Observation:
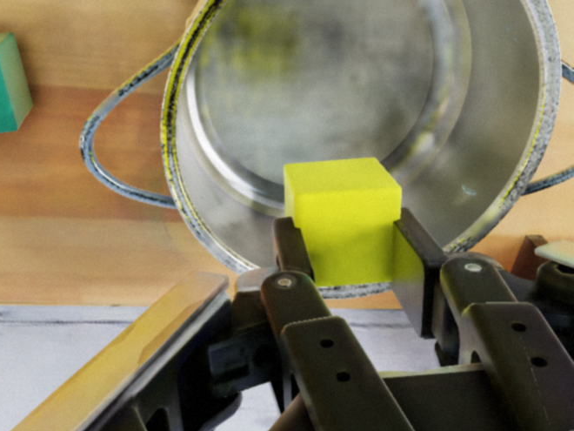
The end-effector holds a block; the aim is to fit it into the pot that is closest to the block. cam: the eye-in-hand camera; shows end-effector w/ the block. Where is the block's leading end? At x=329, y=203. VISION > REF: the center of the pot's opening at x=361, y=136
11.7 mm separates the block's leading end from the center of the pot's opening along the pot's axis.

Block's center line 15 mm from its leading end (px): x=338, y=221
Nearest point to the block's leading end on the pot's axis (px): x=371, y=150
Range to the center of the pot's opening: 19.3 cm
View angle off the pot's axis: 28 degrees
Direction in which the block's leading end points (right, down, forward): [-0.03, -0.44, 0.90]
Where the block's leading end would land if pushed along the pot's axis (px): x=321, y=187

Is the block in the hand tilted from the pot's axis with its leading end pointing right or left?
Right

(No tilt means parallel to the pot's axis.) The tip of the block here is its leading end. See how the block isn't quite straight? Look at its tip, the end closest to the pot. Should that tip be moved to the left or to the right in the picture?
Left
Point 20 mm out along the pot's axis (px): x=380, y=161

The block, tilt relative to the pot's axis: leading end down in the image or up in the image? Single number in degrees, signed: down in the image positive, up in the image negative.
7

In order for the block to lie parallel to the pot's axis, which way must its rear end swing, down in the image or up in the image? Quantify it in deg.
7 degrees down

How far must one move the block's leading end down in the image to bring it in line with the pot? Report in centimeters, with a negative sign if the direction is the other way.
-1.8
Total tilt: 8 degrees
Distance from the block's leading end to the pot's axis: 2.1 cm
